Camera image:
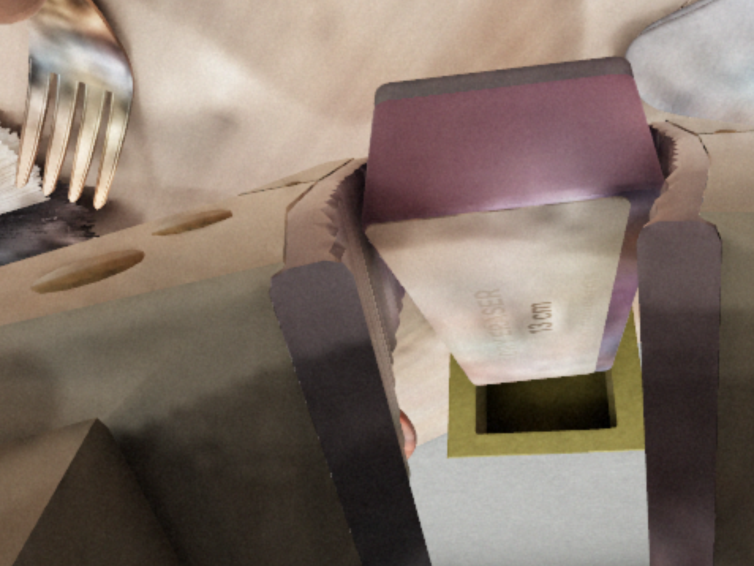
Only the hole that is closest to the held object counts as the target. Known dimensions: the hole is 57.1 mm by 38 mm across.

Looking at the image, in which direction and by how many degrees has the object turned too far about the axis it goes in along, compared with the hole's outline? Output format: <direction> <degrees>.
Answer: counterclockwise 3
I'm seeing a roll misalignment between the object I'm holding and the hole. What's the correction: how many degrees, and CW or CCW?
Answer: 3° CW
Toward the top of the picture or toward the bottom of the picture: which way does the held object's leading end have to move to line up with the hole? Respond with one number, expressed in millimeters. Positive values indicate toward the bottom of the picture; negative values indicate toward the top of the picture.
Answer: 16
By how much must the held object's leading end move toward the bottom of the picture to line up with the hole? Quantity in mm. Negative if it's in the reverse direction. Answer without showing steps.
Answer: 16
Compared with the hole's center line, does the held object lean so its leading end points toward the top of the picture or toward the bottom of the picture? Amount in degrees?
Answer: Down, 6 degrees
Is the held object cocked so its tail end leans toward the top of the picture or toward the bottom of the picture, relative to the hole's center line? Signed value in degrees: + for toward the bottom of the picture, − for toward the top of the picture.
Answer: -6
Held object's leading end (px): [537, 335]
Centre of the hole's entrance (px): [543, 381]
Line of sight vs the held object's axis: 17 degrees
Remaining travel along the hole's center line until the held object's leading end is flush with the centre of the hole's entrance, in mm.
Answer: Unclear when looking along the axis: probably 5 to 28 mm. A side view would help.
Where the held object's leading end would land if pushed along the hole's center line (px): [539, 341]
